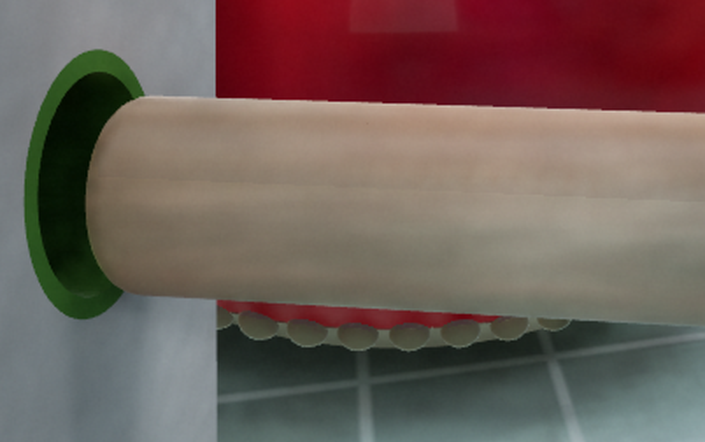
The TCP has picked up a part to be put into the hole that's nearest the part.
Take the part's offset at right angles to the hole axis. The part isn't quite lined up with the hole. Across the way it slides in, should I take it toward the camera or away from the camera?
toward

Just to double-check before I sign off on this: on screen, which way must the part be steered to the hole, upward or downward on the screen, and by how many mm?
Upward, 1.0 mm
